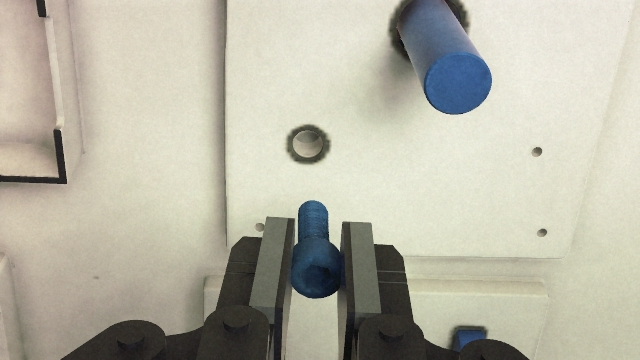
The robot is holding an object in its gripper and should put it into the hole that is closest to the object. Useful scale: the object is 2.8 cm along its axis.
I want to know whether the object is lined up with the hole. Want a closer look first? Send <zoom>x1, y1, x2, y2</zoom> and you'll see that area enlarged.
<zoom>190, 110, 410, 330</zoom>
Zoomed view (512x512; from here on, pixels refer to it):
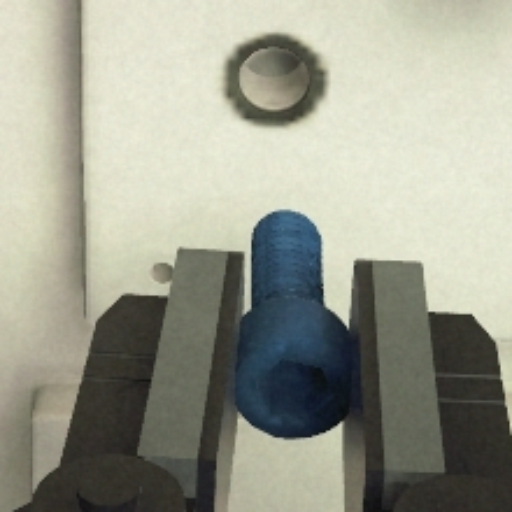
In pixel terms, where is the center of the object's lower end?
[286, 239]
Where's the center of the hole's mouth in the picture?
[273, 81]
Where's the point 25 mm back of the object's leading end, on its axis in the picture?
[293, 374]
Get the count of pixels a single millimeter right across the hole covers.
7.9
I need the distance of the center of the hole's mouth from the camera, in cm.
22.8 cm
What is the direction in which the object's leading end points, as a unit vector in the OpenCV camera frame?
[-0.04, -0.50, 0.86]
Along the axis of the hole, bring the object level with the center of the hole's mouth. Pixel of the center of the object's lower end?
[276, 101]
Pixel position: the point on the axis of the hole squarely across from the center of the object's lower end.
[283, 217]
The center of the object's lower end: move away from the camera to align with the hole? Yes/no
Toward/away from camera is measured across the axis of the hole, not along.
no
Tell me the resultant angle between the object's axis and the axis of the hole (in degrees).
1°
